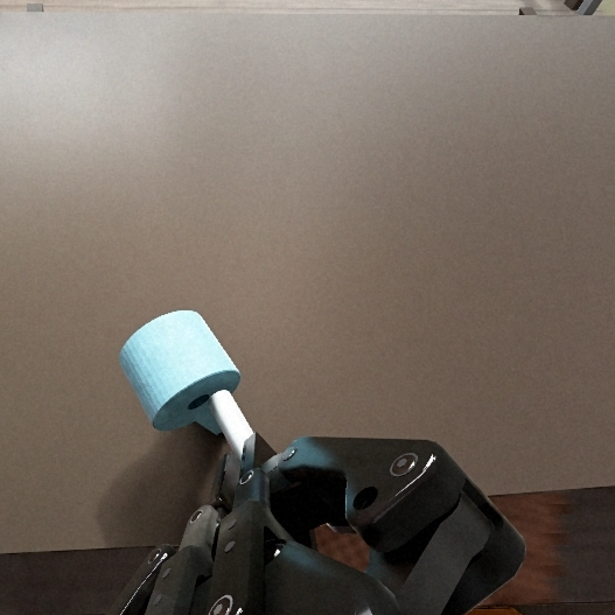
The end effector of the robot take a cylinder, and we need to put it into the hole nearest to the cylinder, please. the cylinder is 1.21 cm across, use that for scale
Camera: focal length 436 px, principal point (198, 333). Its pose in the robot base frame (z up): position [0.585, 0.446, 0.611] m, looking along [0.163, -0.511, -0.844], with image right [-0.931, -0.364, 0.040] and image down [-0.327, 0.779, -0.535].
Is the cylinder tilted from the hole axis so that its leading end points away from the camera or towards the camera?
away
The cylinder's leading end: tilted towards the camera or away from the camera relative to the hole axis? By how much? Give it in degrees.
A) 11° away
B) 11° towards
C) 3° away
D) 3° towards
A
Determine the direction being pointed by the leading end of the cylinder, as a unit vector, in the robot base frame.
[0.70, -0.69, -0.18]
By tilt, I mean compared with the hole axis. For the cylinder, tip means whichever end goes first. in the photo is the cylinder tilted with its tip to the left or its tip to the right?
right
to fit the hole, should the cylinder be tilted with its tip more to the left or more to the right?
left
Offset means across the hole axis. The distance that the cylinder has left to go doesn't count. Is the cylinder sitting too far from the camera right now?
No
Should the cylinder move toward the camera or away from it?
away
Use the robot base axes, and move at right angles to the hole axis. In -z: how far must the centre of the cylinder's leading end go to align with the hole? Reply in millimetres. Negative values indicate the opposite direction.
10.1
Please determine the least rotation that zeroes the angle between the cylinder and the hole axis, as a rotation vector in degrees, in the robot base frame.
[-6, -8, 6]
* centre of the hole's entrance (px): (198, 402)
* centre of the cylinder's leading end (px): (218, 398)
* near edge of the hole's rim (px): (196, 398)
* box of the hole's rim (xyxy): [187, 394, 209, 409]
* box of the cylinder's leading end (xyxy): [207, 389, 229, 406]
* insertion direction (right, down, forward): [-0.50, -0.74, 0.45]
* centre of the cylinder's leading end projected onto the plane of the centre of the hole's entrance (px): (211, 387)
